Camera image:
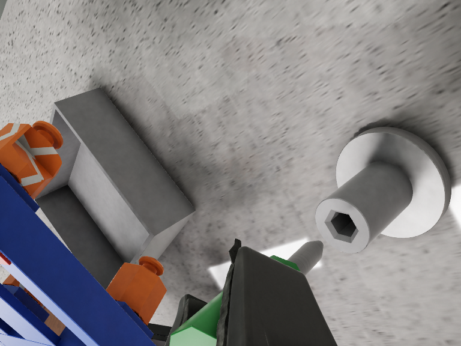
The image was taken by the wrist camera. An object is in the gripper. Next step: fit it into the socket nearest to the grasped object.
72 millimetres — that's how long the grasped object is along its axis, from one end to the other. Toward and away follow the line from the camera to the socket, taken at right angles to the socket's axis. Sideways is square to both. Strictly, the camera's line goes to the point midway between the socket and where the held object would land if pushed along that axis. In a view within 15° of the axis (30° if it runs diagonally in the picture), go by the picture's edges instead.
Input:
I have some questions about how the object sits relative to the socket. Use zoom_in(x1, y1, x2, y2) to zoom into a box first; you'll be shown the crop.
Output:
zoom_in(250, 170, 390, 310)
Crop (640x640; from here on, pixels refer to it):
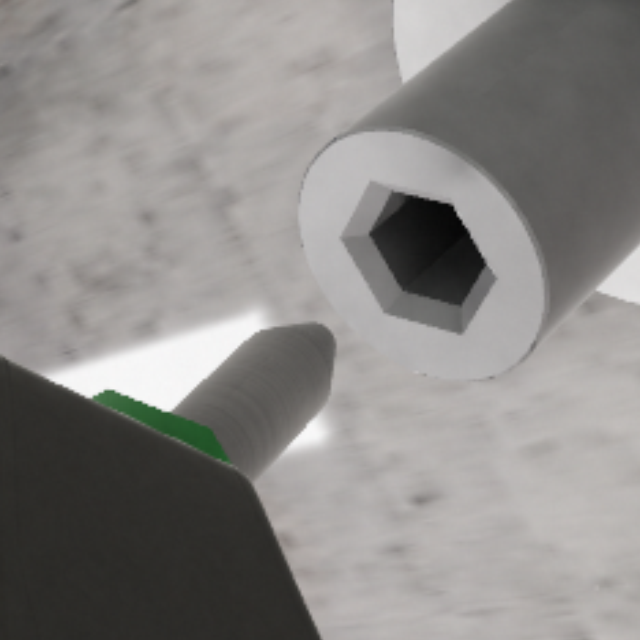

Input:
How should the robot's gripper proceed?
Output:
Tilt the object's rear end 19° away from the viewer, pivoting on its leading end. Shift the object 2 mm away from the viewer. Then guide it straight in.

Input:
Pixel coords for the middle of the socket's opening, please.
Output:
(417, 257)

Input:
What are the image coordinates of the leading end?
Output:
(316, 341)

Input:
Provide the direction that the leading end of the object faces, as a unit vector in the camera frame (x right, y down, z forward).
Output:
[0.49, -0.22, 0.84]

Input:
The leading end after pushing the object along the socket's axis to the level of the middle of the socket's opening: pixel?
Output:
(428, 243)

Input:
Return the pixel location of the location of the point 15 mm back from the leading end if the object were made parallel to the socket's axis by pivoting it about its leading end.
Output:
(194, 448)

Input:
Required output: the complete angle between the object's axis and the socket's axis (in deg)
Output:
19
